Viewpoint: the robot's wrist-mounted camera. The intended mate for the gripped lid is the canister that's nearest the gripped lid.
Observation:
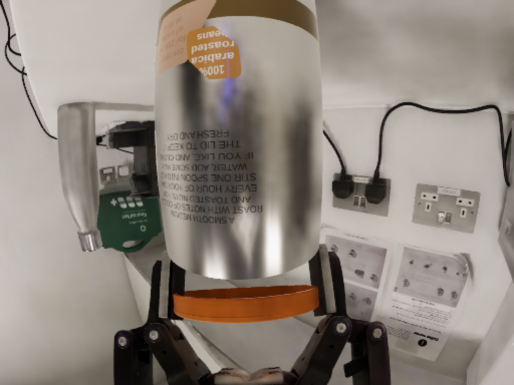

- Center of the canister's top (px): (242, 239)
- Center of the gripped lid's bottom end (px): (245, 291)
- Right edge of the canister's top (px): (316, 234)
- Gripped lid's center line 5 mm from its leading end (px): (246, 300)
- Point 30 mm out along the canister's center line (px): (245, 290)
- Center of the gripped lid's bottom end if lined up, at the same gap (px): (245, 292)
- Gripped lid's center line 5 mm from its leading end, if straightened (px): (246, 298)
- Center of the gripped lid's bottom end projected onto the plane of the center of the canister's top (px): (243, 238)
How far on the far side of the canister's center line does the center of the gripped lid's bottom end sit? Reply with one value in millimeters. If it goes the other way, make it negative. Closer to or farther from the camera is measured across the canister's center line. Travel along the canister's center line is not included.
0.7
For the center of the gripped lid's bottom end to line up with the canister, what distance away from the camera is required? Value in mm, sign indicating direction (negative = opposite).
-0.7
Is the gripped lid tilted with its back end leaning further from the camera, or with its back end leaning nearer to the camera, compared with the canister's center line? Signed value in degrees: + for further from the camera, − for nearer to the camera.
-31
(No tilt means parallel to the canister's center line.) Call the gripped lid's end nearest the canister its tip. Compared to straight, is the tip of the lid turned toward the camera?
No
